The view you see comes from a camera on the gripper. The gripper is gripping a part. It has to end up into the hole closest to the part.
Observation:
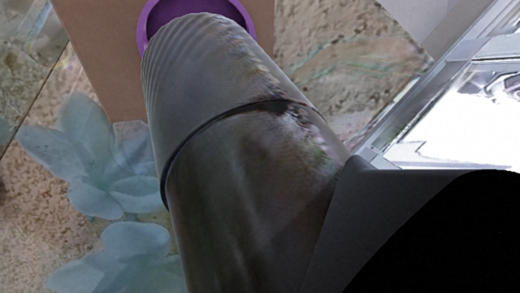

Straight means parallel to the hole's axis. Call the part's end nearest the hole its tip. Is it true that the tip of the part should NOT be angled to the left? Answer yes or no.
yes
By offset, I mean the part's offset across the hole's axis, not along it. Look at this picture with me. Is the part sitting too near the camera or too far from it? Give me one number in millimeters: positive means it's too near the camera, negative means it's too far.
-3.5 mm
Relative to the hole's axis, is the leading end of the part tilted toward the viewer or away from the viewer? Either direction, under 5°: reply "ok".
ok
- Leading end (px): (204, 75)
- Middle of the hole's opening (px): (199, 48)
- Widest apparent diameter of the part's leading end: 120 px
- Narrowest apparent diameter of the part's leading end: 110 px
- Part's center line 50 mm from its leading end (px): (225, 118)
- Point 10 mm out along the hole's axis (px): (200, 53)
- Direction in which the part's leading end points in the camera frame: [-0.37, -0.64, 0.67]
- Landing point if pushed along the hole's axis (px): (202, 52)
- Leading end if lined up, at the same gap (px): (201, 71)
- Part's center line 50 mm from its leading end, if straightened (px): (209, 119)
